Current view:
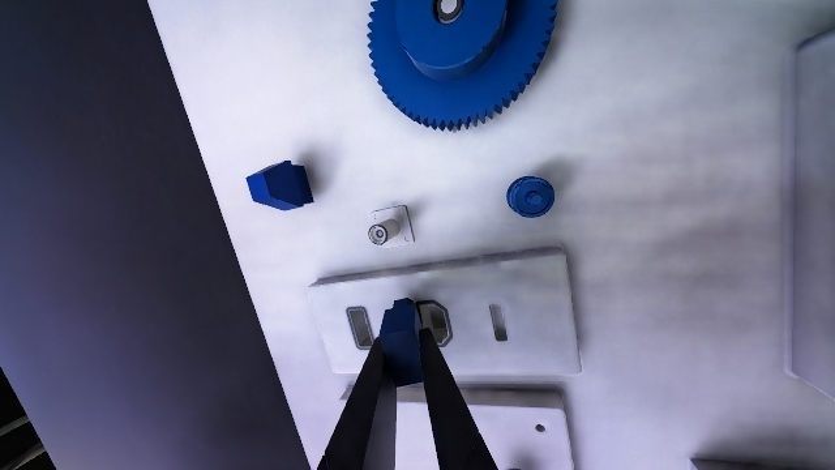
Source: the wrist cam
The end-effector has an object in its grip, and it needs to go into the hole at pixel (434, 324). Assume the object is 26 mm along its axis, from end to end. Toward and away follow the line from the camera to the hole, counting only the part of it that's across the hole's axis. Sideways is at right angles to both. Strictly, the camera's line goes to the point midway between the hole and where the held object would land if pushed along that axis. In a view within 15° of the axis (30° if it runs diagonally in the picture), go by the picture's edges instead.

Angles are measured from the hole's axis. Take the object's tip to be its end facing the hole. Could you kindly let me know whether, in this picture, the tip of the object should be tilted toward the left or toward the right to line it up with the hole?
The tip should be tilted toward the right.
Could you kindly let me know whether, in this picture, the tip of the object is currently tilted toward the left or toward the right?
The tip is tilted toward the left.
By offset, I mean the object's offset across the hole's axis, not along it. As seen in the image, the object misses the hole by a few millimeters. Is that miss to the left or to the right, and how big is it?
To the left, 12 mm
